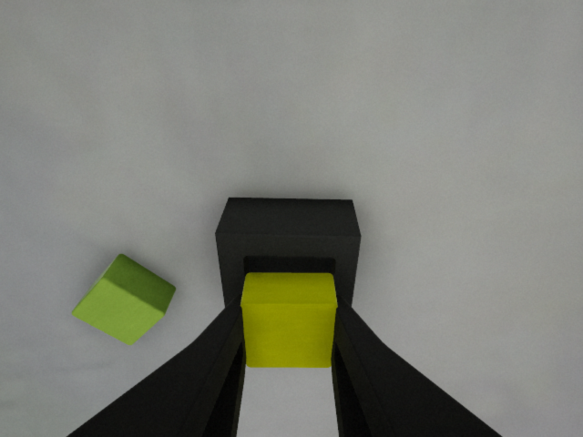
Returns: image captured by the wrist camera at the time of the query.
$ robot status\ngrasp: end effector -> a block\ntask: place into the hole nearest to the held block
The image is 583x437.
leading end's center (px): (289, 303)
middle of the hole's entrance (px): (289, 291)
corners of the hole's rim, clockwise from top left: (242, 255), (336, 257), (330, 322), (248, 320)
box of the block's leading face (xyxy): [245, 271, 333, 332]
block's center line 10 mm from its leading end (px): (289, 326)
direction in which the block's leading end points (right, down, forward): [0.00, -0.51, 0.86]
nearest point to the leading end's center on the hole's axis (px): (288, 299)
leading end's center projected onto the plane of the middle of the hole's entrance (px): (289, 295)

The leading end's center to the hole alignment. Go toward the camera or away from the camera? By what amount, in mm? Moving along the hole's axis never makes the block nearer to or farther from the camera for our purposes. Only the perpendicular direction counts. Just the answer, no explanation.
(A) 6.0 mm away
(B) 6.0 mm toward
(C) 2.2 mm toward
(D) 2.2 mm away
C

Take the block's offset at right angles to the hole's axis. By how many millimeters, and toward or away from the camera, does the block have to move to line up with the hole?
2.2 mm toward the camera.

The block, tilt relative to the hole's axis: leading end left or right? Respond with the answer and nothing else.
left

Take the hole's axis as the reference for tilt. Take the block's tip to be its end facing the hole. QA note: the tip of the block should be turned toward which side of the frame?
Right

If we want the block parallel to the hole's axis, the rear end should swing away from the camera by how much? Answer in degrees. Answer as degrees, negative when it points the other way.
1
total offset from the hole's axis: 2.2 mm
